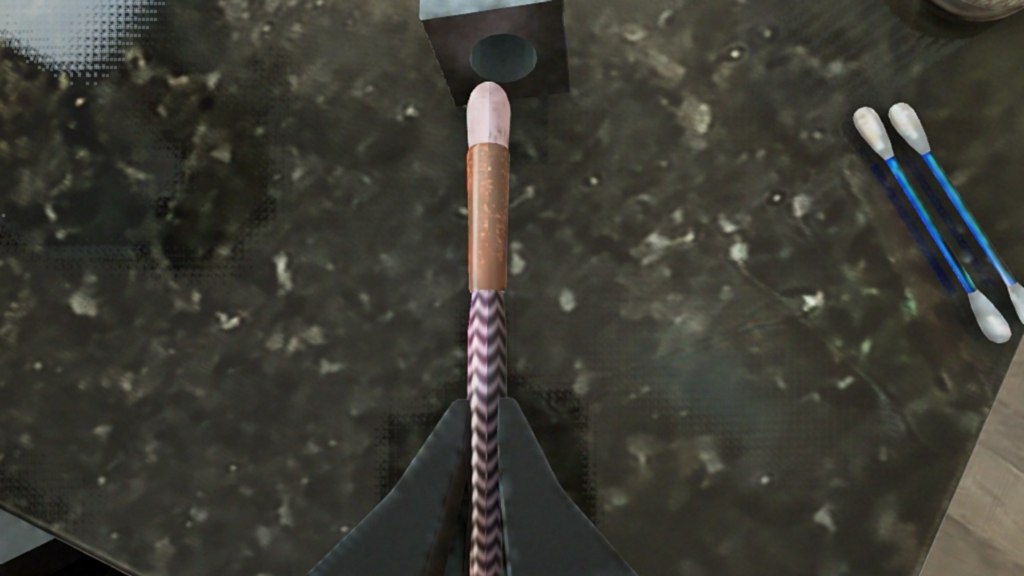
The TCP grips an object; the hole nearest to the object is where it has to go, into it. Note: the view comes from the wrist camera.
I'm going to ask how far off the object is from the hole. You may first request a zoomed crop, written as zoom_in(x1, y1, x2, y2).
zoom_in(350, 0, 630, 280)
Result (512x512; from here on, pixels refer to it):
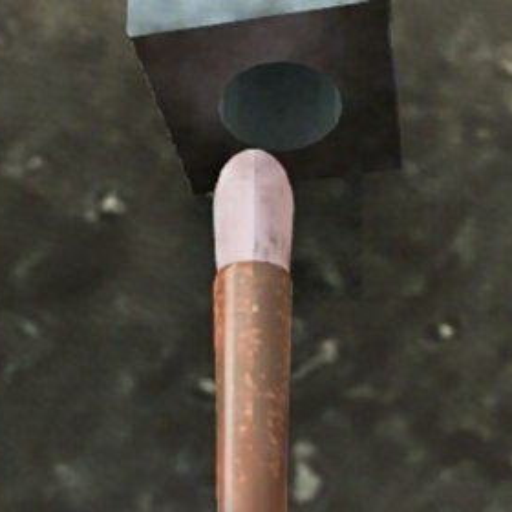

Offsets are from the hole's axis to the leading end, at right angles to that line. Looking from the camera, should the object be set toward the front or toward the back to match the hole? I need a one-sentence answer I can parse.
It should be set toward the front.

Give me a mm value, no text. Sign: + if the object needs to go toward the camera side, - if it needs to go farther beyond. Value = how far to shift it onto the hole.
3.5

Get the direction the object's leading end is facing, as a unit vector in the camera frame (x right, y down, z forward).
[0.00, -0.99, 0.16]

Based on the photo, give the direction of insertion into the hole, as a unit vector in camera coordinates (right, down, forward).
[-0.02, -0.94, 0.33]

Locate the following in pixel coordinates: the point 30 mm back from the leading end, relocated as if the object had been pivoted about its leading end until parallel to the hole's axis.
(256, 375)

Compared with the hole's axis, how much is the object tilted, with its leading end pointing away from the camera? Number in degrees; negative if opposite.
-10

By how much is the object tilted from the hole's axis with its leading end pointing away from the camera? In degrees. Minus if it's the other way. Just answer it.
-10

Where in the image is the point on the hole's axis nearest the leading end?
(280, 133)

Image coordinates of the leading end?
(254, 153)

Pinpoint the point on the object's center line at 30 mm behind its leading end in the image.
(252, 393)

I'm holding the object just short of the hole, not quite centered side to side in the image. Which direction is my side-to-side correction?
Rightward.

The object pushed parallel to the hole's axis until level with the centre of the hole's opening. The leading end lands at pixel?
(253, 129)
